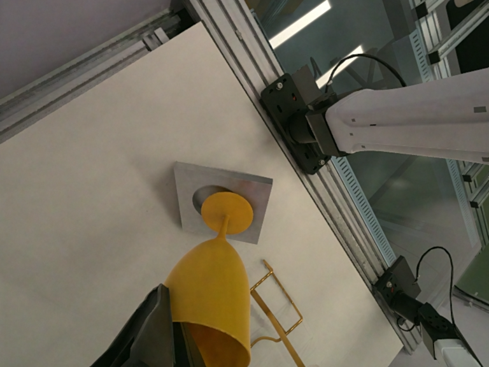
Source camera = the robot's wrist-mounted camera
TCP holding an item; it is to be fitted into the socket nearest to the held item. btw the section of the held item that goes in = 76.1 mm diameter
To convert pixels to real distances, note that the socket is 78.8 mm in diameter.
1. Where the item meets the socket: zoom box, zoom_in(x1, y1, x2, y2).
zoom_in(100, 140, 320, 360)
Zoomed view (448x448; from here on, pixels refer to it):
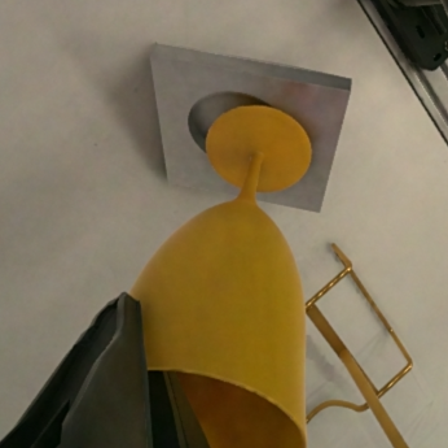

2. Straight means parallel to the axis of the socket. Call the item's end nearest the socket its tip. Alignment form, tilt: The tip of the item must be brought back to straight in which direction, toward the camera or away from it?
The tip must be brought back 11° toward the camera.

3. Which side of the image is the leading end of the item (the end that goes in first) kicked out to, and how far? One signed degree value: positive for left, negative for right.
2°

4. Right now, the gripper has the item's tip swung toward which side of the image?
Left

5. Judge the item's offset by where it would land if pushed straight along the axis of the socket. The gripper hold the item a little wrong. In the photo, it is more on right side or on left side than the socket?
Right side

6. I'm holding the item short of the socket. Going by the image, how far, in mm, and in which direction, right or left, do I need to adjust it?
17.1 mm, left

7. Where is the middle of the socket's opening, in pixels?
(239, 133)

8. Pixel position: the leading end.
(258, 150)

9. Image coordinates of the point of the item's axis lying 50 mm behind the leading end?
(246, 200)

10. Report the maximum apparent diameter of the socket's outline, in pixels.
107 px

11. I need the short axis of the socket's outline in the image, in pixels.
74 px

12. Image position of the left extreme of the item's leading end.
(207, 134)

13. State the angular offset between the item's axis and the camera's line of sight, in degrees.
38 degrees

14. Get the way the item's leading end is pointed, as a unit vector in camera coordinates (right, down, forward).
[0.07, -0.46, 0.88]

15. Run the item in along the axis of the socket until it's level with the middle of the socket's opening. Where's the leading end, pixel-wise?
(261, 140)

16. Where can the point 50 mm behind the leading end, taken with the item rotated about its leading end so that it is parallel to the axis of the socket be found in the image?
(240, 209)
